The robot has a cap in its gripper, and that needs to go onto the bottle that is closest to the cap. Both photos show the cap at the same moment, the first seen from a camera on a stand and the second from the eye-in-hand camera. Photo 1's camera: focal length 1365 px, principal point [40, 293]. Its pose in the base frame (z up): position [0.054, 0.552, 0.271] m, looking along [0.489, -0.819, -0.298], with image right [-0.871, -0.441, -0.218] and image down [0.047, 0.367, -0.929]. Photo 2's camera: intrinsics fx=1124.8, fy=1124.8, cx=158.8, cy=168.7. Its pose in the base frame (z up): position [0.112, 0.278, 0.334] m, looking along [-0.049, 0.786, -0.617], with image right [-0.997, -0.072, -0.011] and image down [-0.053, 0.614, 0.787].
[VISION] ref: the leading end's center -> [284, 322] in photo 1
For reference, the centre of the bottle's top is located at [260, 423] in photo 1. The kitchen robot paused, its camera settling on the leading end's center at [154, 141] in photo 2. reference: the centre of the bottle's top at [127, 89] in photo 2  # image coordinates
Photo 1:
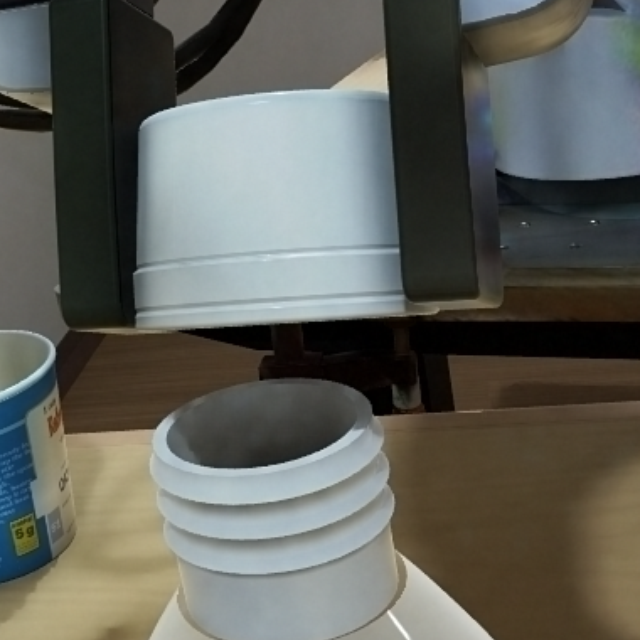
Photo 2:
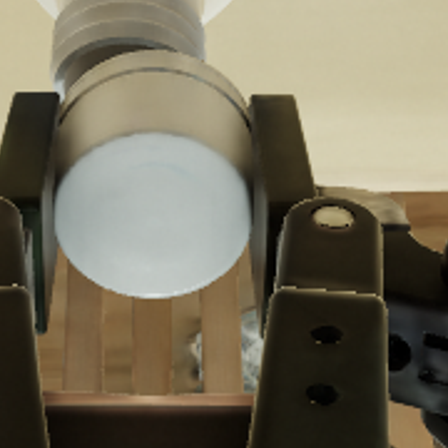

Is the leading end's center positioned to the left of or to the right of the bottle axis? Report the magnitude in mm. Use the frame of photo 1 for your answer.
4.7 mm right
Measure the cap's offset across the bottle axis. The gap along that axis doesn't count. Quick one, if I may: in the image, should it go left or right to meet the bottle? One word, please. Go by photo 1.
left
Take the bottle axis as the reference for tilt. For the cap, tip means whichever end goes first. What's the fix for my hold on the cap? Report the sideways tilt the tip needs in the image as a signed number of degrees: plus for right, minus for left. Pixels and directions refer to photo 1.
7°
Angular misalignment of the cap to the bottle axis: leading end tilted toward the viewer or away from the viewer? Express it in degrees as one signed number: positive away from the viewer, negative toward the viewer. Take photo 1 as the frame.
-20
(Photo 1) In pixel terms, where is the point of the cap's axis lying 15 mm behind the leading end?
[275, 187]
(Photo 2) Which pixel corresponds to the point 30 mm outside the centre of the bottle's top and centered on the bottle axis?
[121, 235]
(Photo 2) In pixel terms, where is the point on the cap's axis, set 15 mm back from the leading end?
[153, 189]
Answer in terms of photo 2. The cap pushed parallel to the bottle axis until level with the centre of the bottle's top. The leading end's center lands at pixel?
[155, 87]
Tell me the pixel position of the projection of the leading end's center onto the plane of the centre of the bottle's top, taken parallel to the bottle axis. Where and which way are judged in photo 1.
[302, 420]
